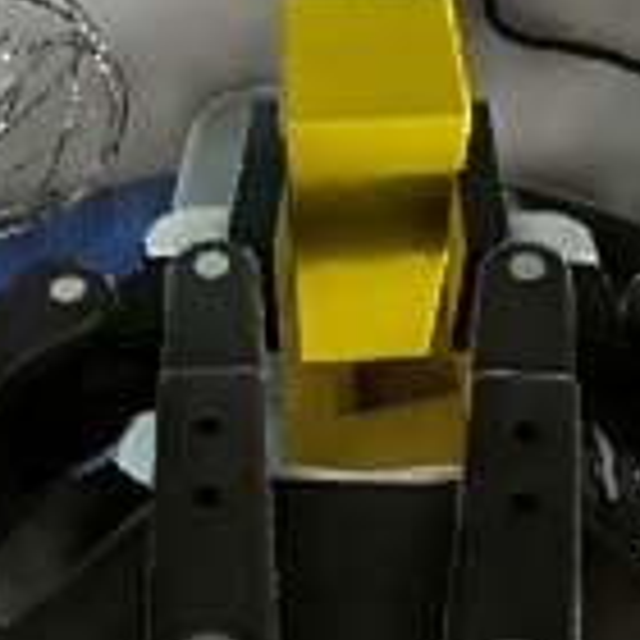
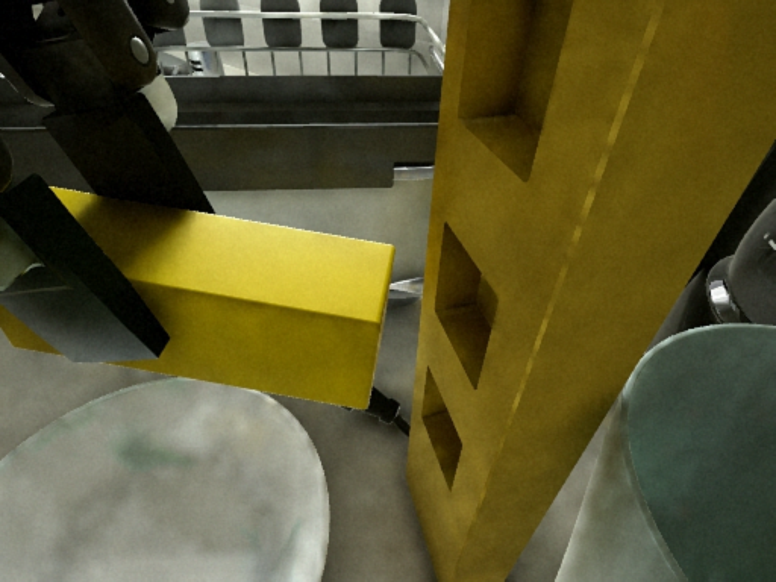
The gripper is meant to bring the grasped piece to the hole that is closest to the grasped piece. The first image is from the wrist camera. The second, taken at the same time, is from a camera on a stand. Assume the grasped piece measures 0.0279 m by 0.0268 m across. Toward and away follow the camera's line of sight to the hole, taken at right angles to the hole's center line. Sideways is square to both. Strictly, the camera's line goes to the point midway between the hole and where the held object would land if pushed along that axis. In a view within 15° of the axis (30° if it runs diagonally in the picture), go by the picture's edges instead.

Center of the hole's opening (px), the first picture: [391, 348]
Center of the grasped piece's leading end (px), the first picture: [359, 302]
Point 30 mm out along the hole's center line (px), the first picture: [340, 284]
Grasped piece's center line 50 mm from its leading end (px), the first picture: [365, 172]
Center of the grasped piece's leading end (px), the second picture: [382, 327]
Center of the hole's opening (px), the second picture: [460, 305]
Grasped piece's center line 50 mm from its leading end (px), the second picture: [166, 289]
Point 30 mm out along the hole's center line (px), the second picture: [332, 329]
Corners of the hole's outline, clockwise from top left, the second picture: [444, 219], [499, 298], [475, 392], [434, 310]
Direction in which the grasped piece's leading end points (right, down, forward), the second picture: [0.99, 0.17, -0.02]
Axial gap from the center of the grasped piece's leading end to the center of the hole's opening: 18.8 mm
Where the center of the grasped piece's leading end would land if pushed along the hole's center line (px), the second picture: [459, 312]
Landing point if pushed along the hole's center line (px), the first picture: [390, 340]
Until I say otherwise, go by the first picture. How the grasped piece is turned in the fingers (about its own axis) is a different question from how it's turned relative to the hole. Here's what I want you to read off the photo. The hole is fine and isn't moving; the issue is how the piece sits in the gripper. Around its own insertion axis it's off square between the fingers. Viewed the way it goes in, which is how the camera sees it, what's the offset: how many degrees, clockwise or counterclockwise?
5 degrees counterclockwise
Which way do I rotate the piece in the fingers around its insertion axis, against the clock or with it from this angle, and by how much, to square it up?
With the clock, 5°
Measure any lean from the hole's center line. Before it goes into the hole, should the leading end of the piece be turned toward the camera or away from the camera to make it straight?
toward
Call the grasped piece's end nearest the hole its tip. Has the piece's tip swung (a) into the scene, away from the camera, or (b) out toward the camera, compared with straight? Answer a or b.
a
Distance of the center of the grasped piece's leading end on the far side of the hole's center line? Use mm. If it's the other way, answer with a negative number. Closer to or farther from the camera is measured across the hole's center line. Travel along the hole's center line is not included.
+2.0
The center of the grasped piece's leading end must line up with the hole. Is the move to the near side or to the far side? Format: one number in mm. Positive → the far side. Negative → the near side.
-2.0
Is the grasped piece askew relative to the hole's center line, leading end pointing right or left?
Left
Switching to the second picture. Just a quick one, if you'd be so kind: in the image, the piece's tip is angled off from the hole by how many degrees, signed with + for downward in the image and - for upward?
+20°
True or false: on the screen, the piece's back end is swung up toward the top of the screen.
True
